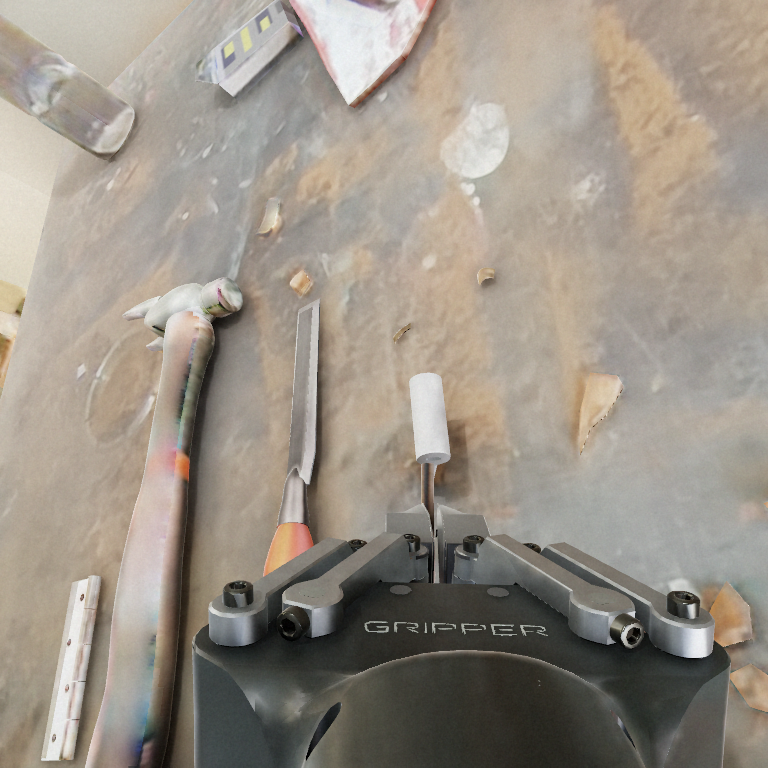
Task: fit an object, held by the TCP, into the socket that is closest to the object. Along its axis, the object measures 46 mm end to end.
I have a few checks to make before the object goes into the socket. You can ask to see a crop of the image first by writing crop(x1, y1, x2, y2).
crop(370, 440, 470, 540)
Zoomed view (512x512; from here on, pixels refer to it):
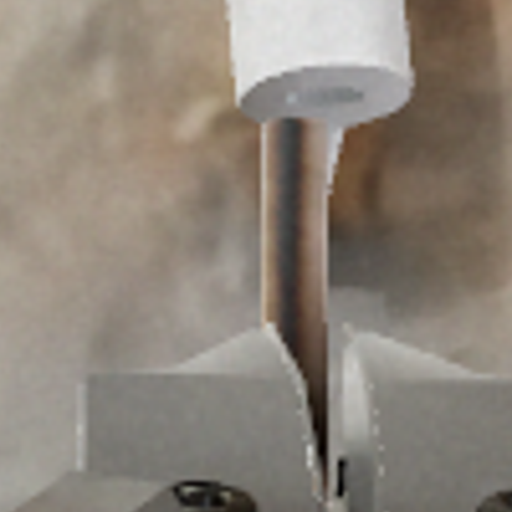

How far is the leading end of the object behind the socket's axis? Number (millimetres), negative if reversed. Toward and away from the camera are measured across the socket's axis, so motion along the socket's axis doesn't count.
-4.9

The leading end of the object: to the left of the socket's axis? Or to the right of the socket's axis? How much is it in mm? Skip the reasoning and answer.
2.4 mm left

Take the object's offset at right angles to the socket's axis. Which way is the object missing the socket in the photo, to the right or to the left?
It's missing it to the left.

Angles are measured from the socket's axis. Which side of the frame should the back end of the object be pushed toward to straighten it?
Right

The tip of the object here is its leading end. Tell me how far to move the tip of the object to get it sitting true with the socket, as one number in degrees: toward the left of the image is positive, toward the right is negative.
4°

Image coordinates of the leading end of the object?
(294, 121)

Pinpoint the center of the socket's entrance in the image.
(325, 97)

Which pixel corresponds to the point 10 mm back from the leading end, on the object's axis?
(296, 258)

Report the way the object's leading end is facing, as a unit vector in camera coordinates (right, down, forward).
[0.02, -0.88, 0.48]

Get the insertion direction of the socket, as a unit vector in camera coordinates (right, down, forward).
[-0.06, -0.88, 0.48]

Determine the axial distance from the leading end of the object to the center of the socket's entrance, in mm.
3.5

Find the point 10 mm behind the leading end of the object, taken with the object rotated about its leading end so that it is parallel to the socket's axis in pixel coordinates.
(307, 258)

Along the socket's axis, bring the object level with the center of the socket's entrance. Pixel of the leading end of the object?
(289, 74)

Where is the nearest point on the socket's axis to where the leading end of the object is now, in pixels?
(330, 143)
